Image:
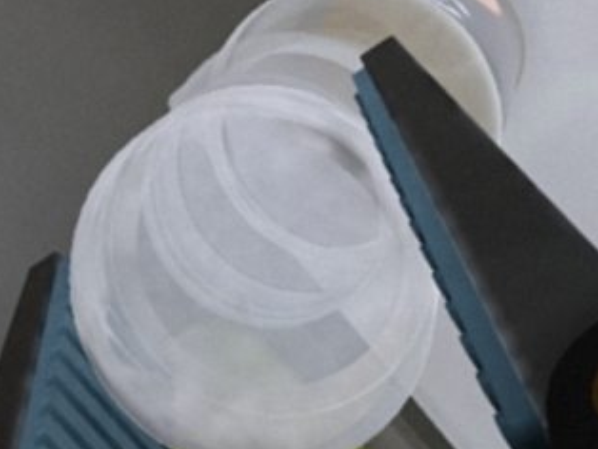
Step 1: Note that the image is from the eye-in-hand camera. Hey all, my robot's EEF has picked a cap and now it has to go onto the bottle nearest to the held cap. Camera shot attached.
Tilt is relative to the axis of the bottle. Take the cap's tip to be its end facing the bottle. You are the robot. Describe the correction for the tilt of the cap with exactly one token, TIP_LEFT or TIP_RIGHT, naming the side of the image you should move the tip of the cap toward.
TIP_RIGHT
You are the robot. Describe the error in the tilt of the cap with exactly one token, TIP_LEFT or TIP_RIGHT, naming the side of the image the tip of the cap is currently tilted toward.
TIP_LEFT
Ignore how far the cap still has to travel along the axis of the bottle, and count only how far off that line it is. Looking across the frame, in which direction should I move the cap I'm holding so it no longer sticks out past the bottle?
To the left.
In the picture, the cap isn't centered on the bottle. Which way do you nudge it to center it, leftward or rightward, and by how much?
Leftward, 2.3 mm
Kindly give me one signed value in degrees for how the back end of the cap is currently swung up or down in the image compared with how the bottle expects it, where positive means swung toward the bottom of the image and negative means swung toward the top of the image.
-6.8°
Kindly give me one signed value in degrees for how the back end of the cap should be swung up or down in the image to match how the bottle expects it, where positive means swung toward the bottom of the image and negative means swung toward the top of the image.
+6.8°
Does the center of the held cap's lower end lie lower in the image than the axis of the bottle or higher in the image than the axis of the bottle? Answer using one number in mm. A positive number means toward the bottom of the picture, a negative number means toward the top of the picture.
4.5
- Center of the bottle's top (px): [260, 201]
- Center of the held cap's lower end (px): [265, 250]
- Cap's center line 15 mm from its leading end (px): [247, 279]
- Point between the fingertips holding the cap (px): [255, 231]
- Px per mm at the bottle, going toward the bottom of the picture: 7.3
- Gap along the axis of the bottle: 5.8 mm
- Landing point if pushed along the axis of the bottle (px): [277, 236]
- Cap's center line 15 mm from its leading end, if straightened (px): [228, 292]
